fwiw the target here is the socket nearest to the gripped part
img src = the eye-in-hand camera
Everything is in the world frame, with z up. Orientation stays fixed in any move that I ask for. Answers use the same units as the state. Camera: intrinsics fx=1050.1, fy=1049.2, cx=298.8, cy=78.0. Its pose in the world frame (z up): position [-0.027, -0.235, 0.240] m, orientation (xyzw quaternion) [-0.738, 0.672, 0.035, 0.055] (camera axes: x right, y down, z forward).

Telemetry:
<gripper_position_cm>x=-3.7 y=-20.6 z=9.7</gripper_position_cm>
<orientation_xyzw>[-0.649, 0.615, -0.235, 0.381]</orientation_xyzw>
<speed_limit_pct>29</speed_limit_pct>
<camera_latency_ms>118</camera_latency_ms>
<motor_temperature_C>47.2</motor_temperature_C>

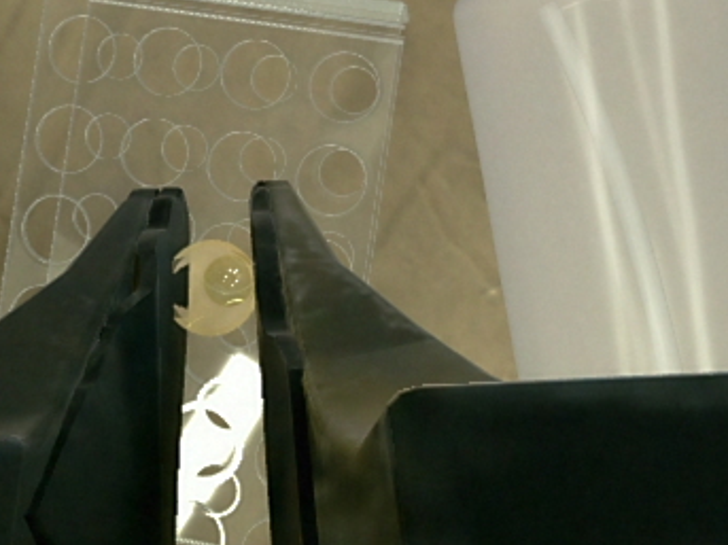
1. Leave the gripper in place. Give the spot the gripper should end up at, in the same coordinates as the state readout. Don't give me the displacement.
x=-3.7 y=-20.6 z=9.7
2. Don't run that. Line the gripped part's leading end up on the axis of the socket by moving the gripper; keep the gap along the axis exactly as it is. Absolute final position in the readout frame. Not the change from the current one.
x=-3.3 y=-20.5 z=9.7
